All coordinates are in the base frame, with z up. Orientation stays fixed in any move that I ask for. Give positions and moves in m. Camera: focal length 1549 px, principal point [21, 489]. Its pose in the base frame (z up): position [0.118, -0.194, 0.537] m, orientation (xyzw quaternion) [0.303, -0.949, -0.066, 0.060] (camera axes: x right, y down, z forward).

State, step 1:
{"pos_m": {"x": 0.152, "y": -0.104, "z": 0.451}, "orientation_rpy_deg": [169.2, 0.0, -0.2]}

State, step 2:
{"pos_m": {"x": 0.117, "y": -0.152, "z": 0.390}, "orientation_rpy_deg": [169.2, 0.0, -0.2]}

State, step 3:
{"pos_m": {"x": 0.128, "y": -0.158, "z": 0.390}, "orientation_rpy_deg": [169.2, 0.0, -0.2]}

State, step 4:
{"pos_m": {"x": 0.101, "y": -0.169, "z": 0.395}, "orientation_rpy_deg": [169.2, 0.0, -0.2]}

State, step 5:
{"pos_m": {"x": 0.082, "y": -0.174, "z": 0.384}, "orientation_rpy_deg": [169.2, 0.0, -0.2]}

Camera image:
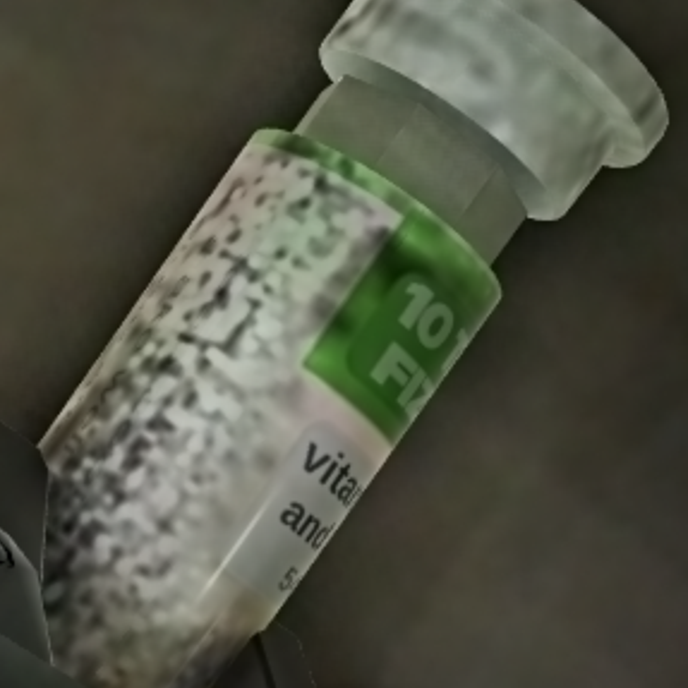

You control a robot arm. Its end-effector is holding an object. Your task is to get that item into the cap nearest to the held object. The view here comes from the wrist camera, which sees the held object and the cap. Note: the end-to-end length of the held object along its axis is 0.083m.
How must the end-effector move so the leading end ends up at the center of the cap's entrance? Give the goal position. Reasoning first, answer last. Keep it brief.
Now at {"x": 0.082, "y": -0.174, "z": 0.384}
Move by {"x": 0.000, "y": -0.001, "z": 0.002}
x: 0.082 + 0.000 = 0.082
y: -0.174 - 0.001 = -0.175
z: 0.384 + 0.002 = 0.386
So: {"x": 0.082, "y": -0.175, "z": 0.386}
